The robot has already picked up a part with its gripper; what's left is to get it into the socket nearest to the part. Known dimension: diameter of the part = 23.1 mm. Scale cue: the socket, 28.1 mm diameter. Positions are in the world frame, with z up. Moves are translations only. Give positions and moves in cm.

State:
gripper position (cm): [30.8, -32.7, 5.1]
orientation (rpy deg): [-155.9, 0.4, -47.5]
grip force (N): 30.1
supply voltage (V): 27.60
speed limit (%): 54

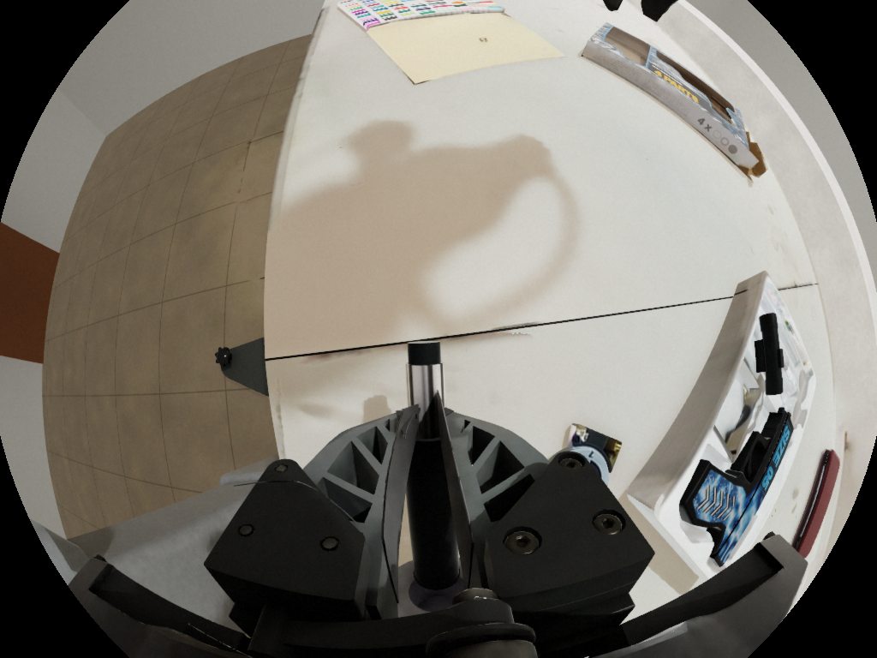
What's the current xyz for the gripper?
[30.8, -32.7, 5.1]
